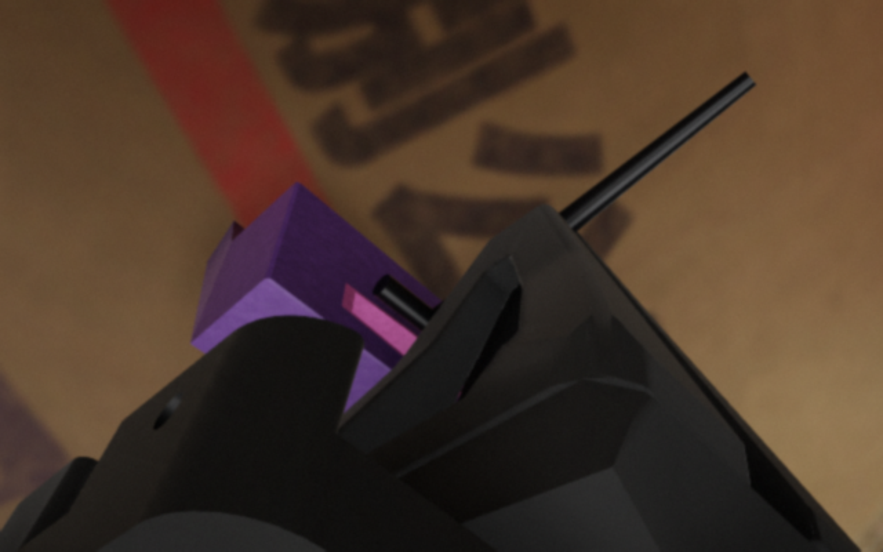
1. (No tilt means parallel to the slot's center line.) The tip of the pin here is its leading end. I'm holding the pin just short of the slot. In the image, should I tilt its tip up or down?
Up

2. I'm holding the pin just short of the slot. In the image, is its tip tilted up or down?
Down

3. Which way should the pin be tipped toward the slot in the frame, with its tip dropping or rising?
rising

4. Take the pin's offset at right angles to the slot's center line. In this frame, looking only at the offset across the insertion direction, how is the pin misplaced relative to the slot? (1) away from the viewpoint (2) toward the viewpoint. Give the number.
1
